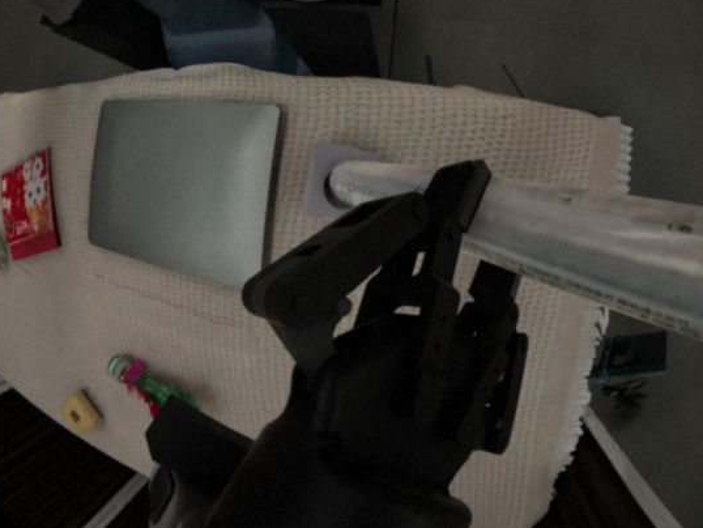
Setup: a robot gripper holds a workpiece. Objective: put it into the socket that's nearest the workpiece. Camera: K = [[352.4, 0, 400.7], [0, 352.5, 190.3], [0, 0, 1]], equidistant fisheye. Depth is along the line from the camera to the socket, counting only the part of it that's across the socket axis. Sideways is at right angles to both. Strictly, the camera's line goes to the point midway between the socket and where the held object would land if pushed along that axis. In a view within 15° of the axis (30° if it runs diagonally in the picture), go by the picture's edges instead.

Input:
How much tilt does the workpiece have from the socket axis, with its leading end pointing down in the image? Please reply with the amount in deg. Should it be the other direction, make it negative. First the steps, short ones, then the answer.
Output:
Leading end at [348, 180]
50 mm back along its center line: [371, 186]
If it were straight, that would be at [370, 170]
The difference has a component of 15.3 px down in the image
At about 1.28 px/mm, that's 15.3 / 1.28 = 12.0 mm
Its rear end leans asin(12.0 / 50) = 14° that way, so its leading end points up in the image
So: -14

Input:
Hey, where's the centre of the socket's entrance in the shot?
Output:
[343, 188]

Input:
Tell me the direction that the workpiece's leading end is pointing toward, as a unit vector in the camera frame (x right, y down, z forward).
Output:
[-0.49, -0.12, 0.87]

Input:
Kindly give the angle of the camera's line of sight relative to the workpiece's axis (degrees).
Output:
21°

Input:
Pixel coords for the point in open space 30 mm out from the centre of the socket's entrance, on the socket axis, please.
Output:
[355, 183]

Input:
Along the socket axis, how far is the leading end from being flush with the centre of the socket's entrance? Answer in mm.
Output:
Unclear from this far: roughly 0 to 18 mm. A closer look would settle it.

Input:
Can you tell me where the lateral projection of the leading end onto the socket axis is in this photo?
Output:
[346, 187]
